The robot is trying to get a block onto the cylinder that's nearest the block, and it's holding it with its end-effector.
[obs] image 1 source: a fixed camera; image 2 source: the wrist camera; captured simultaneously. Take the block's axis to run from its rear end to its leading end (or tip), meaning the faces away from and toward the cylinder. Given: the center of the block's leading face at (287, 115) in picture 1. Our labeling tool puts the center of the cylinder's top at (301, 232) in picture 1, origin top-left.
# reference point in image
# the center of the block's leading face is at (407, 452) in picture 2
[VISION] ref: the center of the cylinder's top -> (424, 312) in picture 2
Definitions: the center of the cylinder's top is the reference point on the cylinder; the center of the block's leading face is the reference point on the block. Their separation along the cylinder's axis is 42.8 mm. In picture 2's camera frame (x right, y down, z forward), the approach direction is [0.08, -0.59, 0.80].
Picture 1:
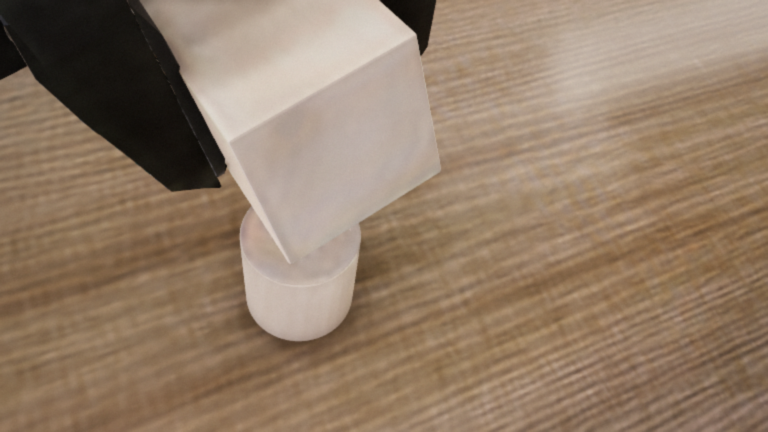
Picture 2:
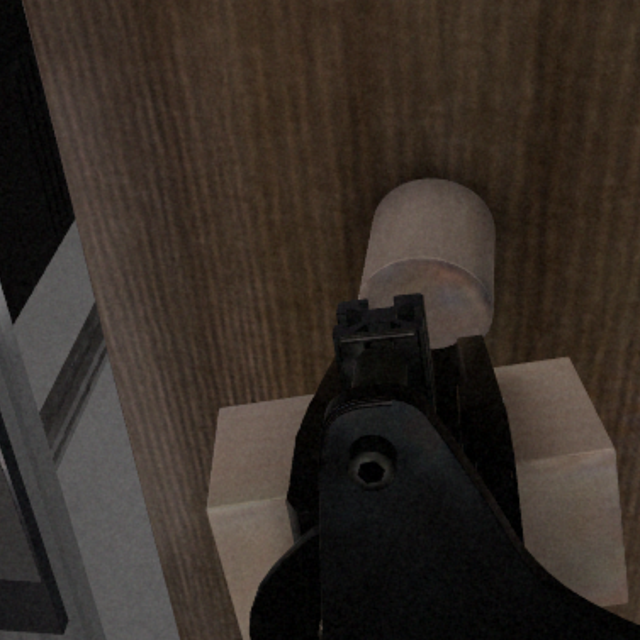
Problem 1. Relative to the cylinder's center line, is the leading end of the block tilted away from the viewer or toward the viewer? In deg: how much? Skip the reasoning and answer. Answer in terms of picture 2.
14 degrees away

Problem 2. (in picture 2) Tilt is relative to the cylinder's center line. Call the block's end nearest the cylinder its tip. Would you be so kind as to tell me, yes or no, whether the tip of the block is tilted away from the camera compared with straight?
Yes

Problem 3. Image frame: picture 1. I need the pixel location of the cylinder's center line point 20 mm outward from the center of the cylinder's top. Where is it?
(302, 182)

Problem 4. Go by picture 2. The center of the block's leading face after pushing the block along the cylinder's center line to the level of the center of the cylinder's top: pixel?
(423, 300)

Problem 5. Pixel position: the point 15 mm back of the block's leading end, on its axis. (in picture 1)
(263, 53)

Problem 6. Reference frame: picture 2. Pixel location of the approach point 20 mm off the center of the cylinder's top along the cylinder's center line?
(418, 377)

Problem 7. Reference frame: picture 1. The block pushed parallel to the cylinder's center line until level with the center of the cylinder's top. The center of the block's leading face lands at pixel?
(288, 237)

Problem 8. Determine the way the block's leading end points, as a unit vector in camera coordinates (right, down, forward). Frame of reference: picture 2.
[-0.07, -0.39, 0.92]

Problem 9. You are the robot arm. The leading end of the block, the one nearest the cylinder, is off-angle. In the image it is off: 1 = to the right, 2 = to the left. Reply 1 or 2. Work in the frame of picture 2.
2

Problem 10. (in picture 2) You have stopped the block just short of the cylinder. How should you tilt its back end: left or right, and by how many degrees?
Left, 8°

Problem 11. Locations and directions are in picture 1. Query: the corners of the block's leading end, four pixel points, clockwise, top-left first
(162, 67), (285, 4), (445, 174), (290, 266)

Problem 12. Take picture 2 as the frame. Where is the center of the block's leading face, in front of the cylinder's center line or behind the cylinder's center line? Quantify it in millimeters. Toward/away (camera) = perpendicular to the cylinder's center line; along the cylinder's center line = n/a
3.2 mm in front

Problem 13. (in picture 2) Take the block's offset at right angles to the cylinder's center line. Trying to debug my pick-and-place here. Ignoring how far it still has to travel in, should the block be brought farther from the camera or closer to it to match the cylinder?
Farther

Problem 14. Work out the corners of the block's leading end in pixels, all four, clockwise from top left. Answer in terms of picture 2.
(218, 406), (573, 354), (584, 495), (250, 545)

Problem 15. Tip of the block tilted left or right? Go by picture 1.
Right
